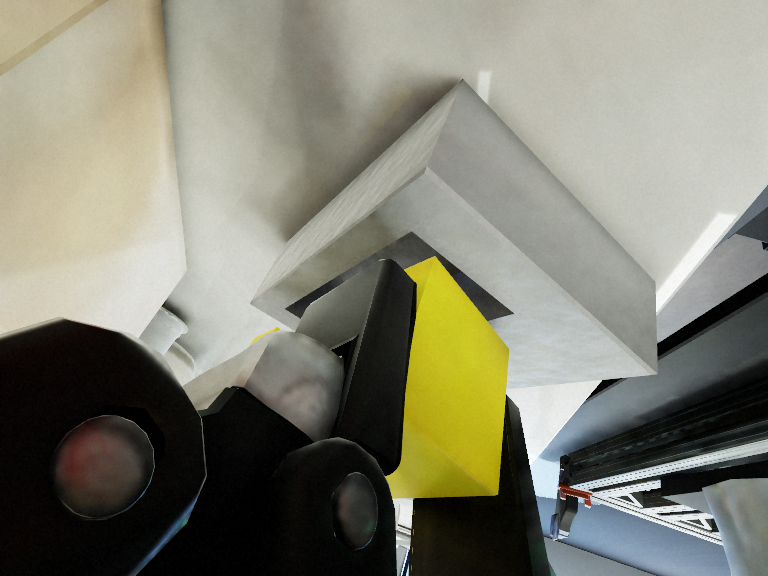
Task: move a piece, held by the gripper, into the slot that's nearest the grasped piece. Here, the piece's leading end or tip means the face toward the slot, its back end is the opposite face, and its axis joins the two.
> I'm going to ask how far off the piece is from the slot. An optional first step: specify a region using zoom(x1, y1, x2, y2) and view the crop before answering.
zoom(180, 100, 600, 520)
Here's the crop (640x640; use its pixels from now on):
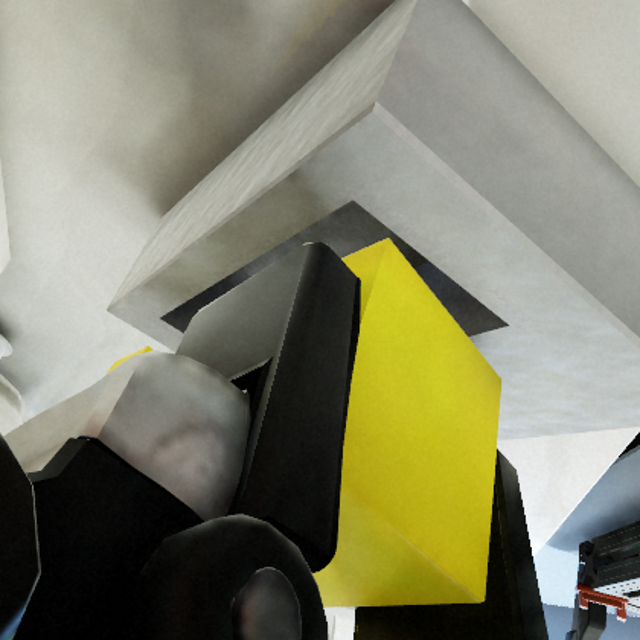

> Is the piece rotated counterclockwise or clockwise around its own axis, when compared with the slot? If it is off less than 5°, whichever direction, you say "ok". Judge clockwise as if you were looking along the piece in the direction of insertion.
Clockwise

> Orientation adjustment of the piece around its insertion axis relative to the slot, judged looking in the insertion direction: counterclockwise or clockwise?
counterclockwise

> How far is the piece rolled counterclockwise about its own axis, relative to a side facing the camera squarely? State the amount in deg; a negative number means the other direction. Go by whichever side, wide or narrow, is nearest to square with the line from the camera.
-35

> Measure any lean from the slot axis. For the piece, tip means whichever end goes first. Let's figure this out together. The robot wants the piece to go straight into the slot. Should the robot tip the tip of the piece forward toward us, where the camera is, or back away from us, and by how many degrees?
Forward toward us, 14 degrees.

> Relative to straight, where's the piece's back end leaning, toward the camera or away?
It's leaning toward the camera.

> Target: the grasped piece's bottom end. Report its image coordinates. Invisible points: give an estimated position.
[285, 366]

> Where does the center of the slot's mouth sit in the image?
[303, 321]

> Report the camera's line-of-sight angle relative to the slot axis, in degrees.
62°

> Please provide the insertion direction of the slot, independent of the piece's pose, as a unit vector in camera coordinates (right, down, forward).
[0.32, -0.80, 0.51]

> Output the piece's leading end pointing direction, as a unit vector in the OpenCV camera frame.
[0.27, -0.66, 0.70]

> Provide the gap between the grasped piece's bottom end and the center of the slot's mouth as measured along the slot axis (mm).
8.6 mm

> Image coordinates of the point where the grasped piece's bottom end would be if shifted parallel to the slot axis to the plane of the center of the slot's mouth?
[303, 322]
